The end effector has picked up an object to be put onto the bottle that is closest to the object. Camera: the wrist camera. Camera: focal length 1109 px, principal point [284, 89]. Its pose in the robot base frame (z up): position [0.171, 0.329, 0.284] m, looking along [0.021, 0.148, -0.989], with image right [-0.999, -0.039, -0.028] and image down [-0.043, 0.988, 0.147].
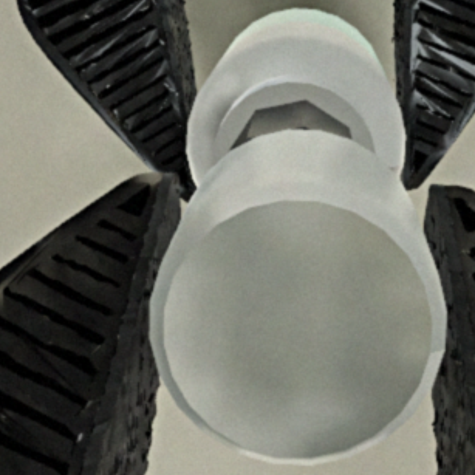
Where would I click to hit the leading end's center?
[300, 246]
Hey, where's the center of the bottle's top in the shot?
[290, 200]
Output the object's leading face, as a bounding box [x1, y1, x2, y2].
[181, 129, 420, 361]
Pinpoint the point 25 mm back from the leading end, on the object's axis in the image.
[297, 325]
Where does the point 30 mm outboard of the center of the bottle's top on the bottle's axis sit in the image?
[284, 264]
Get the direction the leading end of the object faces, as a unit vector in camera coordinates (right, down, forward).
[0.03, -0.14, 0.99]
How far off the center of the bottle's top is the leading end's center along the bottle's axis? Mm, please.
Hard to tell when looking along the axis: probably 19 to 36 mm. A side view would help.
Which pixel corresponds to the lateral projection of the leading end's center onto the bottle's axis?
[283, 270]
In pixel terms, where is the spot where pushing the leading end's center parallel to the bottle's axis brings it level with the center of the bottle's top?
[303, 181]
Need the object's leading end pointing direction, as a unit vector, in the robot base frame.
[0.00, 0.00, -1.00]
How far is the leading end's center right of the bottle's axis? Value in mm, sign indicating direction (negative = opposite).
2.0
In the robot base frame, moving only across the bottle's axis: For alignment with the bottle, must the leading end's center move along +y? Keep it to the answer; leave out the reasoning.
Yes
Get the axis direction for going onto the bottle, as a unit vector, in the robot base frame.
[0.00, 0.00, -1.00]
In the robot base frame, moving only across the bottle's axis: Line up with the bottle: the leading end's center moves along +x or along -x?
+x
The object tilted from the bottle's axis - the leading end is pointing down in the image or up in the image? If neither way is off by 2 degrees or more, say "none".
none
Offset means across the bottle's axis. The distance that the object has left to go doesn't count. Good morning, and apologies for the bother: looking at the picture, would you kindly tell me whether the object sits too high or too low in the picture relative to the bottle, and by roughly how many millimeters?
Too high, by 2.8 mm
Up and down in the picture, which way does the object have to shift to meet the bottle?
Down
